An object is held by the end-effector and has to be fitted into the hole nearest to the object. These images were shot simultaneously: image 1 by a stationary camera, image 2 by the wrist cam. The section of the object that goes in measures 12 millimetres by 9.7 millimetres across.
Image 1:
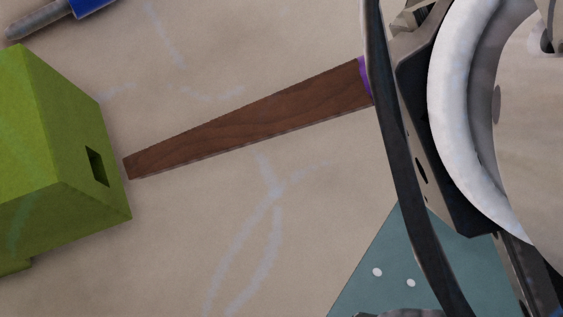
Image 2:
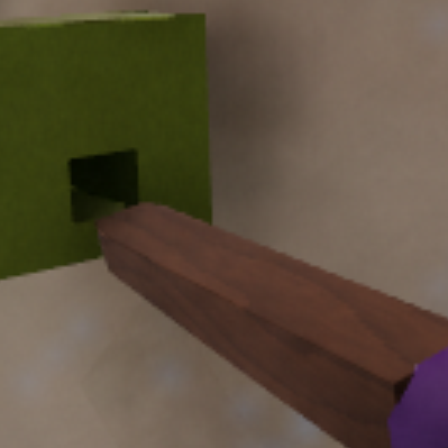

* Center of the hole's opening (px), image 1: [97, 166]
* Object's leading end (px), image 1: [130, 169]
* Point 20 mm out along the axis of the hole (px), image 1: [159, 143]
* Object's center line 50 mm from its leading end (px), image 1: [288, 111]
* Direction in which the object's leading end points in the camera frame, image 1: [-0.92, 0.33, 0.20]
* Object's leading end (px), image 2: [122, 230]
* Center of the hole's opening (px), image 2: [105, 185]
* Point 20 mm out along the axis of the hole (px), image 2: [169, 205]
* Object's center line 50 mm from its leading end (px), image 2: [304, 334]
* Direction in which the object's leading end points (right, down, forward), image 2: [-0.55, -0.20, 0.81]
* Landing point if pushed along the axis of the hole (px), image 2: [92, 218]
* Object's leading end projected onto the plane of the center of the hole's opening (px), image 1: [99, 181]
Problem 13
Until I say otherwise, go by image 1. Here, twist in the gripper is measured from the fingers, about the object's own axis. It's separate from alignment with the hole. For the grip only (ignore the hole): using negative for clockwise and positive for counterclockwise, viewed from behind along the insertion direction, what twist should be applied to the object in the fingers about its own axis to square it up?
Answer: 14°
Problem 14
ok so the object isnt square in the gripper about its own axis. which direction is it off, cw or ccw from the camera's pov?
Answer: cw
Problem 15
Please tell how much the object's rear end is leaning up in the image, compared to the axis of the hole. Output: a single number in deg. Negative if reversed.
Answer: 0
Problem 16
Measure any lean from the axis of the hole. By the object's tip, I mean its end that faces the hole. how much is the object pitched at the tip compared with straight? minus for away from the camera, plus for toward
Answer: -6°
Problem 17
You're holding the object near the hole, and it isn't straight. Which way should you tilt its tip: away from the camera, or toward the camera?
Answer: toward
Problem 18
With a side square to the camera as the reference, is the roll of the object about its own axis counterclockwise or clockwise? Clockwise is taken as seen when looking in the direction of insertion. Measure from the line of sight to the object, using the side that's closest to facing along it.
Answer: Clockwise
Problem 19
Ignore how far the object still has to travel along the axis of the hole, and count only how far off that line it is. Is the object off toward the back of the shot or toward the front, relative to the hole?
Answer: Toward the front
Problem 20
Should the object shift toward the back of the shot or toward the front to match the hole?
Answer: Toward the back
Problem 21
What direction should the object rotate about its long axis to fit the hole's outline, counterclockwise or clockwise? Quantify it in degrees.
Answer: Clockwise, 12°
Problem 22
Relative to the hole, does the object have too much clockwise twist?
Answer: No.
